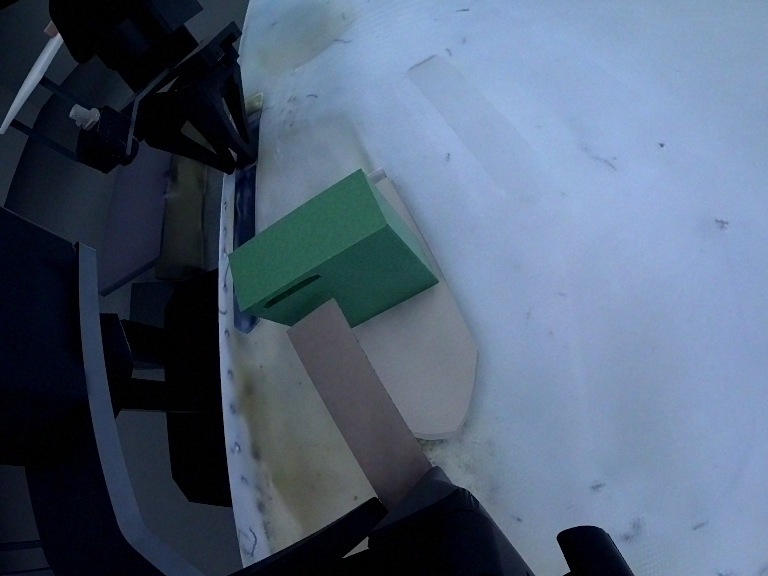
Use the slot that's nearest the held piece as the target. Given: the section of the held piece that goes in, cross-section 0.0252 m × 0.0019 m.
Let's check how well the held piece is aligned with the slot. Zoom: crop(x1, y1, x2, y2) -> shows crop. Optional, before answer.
crop(130, 186, 520, 576)
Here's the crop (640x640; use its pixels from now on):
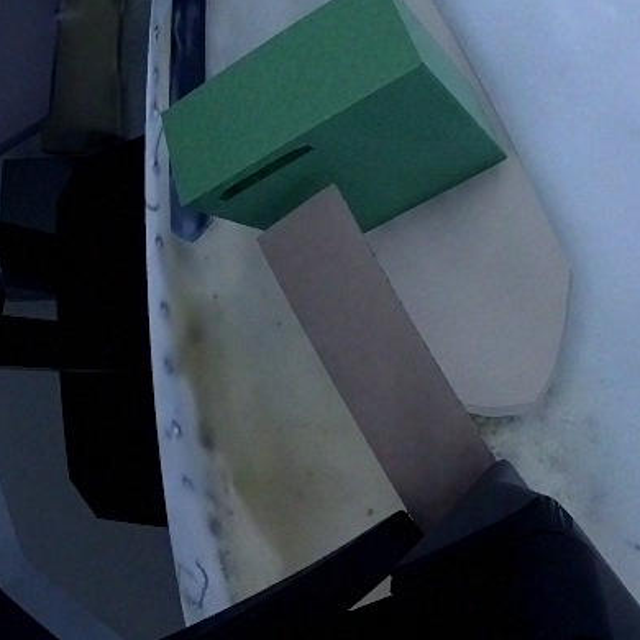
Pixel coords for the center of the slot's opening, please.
(262, 173)
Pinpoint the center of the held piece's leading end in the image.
(294, 211)
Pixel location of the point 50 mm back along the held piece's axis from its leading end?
(394, 393)
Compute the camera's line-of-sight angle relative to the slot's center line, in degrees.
63 degrees
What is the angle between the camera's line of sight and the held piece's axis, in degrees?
70 degrees
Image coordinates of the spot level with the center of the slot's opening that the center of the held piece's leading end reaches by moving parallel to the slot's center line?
(282, 177)
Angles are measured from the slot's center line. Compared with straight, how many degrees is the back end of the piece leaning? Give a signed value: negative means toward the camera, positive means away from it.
+2°
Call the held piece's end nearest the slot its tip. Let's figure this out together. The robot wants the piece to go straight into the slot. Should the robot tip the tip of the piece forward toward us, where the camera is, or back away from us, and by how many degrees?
Back away from us, 2 degrees.
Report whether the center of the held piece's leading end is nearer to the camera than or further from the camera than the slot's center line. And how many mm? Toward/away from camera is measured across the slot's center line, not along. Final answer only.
further, 6 mm
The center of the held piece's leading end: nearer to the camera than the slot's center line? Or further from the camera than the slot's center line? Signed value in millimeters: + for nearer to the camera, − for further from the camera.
-6
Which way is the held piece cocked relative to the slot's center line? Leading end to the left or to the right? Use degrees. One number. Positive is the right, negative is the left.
-9
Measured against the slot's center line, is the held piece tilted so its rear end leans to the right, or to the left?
right
